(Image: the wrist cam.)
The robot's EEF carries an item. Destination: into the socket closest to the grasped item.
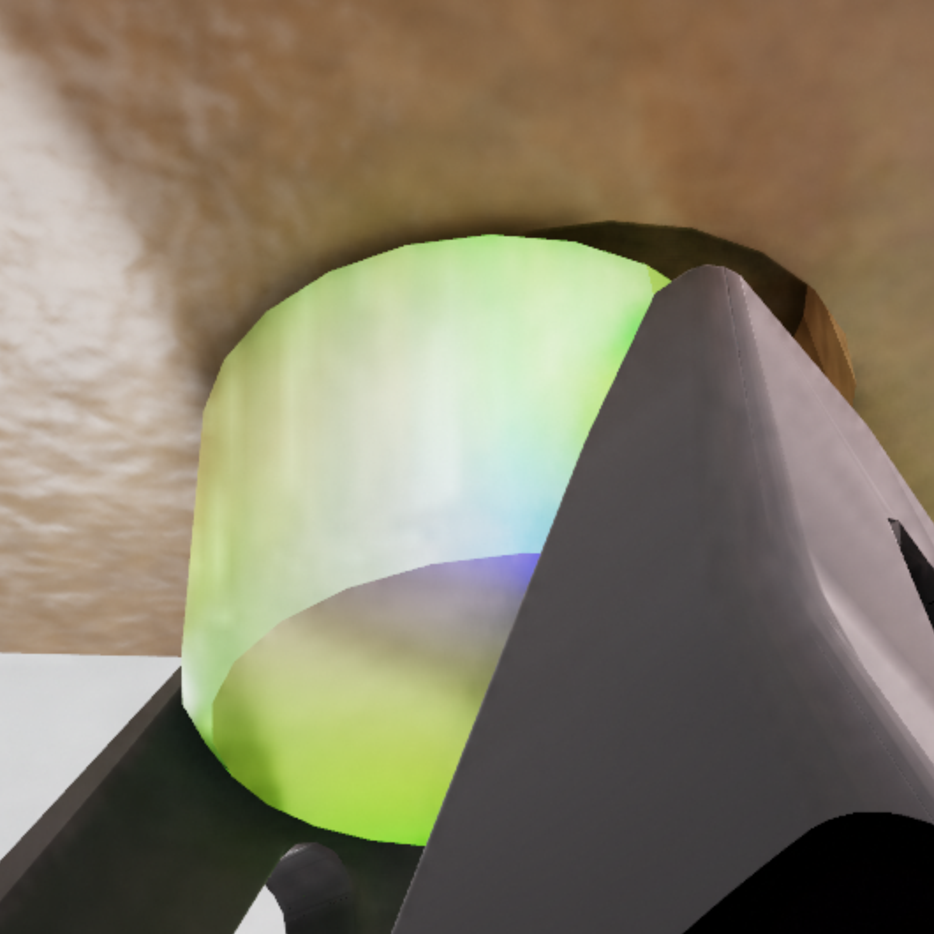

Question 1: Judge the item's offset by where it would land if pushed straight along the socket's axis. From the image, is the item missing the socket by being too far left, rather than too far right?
Yes

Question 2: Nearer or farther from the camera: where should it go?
farther

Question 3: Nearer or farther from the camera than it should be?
nearer
